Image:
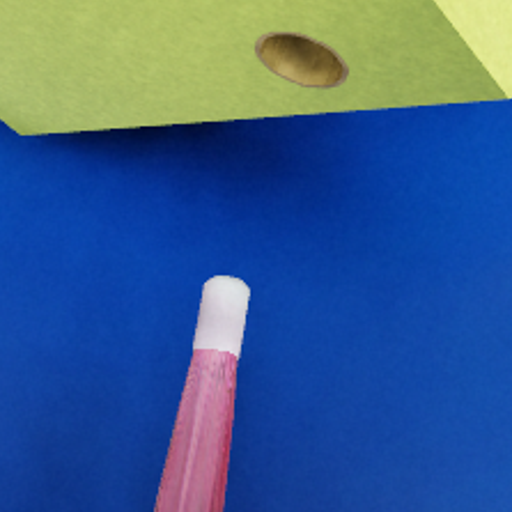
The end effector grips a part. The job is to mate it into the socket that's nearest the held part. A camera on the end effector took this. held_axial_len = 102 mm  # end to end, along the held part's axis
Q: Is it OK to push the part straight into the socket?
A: Not yet. Swing the part's back end 10° left, pivoting on its leading end. Then push it straight in.
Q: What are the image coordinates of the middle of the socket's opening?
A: [301, 60]
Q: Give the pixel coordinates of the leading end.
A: [228, 279]
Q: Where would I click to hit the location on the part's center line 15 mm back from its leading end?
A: [204, 419]
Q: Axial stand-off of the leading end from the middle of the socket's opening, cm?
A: 2.91 cm
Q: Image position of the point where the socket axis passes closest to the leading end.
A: [220, 276]
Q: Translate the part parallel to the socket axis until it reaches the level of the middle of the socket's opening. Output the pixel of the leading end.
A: [309, 62]
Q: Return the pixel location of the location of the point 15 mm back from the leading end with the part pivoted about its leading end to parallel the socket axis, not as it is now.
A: [179, 411]
